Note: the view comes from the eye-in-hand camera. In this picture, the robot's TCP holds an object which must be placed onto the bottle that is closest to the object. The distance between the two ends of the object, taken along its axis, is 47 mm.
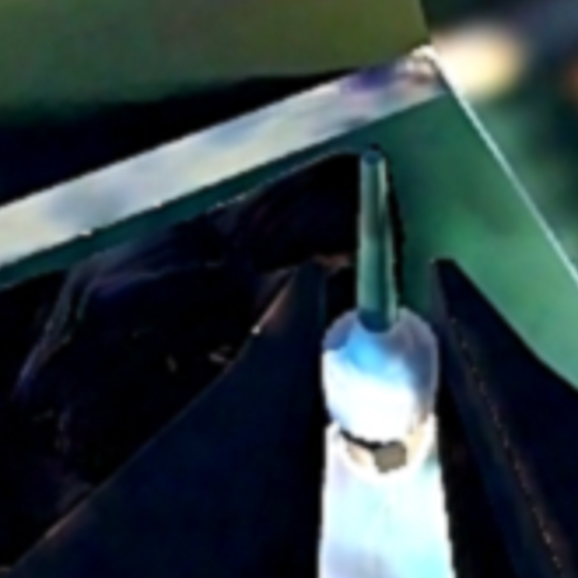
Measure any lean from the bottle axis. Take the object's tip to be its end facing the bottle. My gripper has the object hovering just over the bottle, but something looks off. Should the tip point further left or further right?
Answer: Further right.

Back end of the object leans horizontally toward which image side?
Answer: Right

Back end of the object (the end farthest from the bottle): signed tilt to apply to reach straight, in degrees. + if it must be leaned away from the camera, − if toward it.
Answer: 3°

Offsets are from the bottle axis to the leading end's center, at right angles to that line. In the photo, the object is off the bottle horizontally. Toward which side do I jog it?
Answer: The left side

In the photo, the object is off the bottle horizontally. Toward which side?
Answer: The right side

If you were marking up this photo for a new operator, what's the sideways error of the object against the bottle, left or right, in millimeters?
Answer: Right, 1.7 mm
